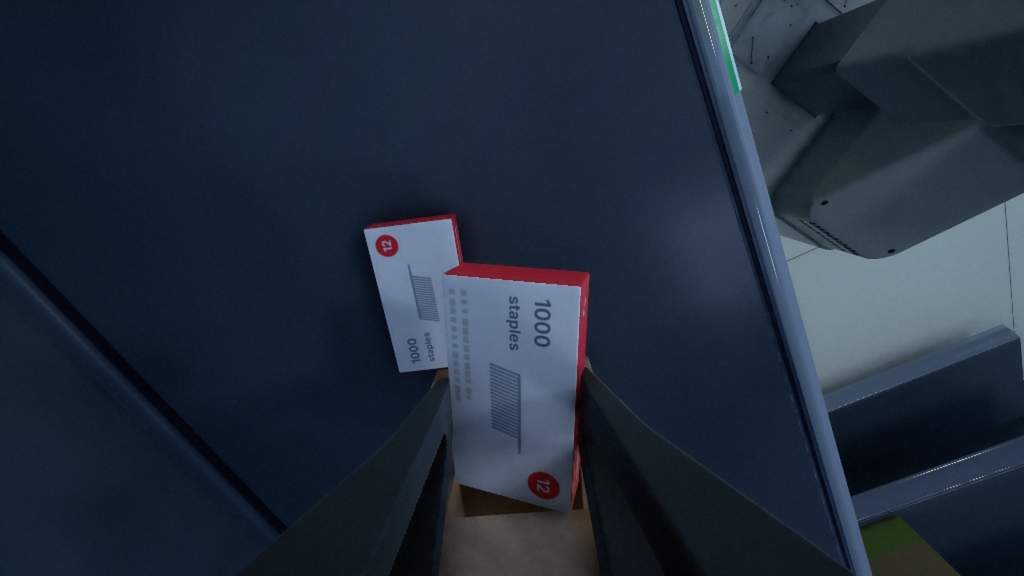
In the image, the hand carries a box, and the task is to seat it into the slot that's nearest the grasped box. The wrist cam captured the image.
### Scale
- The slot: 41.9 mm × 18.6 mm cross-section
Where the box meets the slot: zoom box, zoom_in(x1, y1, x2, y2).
zoom_in(410, 236, 750, 576)
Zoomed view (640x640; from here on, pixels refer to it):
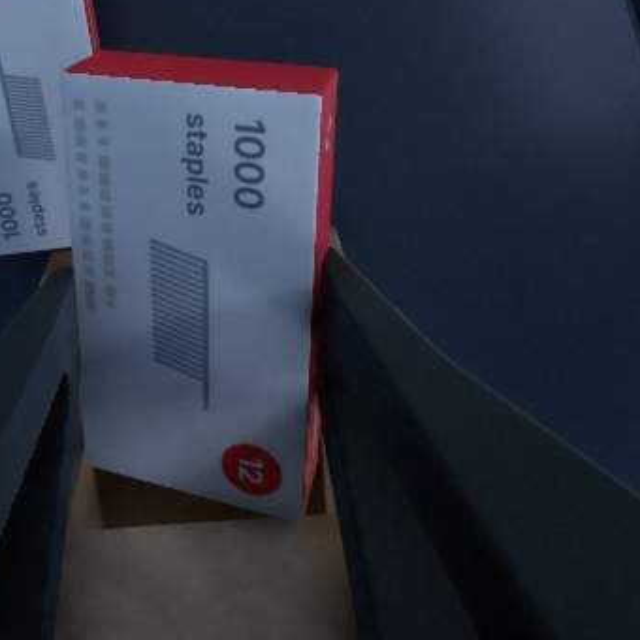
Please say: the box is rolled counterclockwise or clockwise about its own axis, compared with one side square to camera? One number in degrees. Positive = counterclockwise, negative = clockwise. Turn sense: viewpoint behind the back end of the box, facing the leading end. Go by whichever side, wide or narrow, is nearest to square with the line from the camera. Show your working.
Across its leading end, its midline runs from (101, 438) to (310, 492)
Square to the camera, that would run from (91, 464) to (311, 464)
So it's rolled about 19° clockwise
Answer: -19
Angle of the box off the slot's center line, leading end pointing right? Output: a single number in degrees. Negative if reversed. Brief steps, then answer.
Leading end at (201, 464)
50 mm back along its center line: (199, 185)
If it were straight, that would be at (162, 192)
The difference has a component of 37.6 px right
At about 6.99 px/mm, that's 37.6 / 6.99 = 5.4 mm
Its back end leans asin(5.4 / 50) = 6° that way, so its leading end points left
Answer: -6
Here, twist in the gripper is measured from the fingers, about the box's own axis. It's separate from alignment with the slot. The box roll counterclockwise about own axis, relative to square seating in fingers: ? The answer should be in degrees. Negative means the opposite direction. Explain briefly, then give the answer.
Across its leading end, its midline runs from (101, 438) to (310, 492)
Square in the fingers, that would run from (91, 466) to (310, 461)
So it's rolled about 20° clockwise
Answer: -20
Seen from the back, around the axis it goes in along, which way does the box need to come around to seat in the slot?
Counterclockwise
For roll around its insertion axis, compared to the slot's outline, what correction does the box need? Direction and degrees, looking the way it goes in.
Counterclockwise 18°
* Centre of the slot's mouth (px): (201, 473)
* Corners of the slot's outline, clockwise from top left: (86, 439), (320, 421), (338, 513), (67, 531)
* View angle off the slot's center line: 44°
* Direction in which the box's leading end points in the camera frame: [0.01, 0.95, 0.30]
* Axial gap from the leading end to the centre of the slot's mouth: 2.1 mm
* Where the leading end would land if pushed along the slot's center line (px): (202, 473)
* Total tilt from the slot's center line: 6°
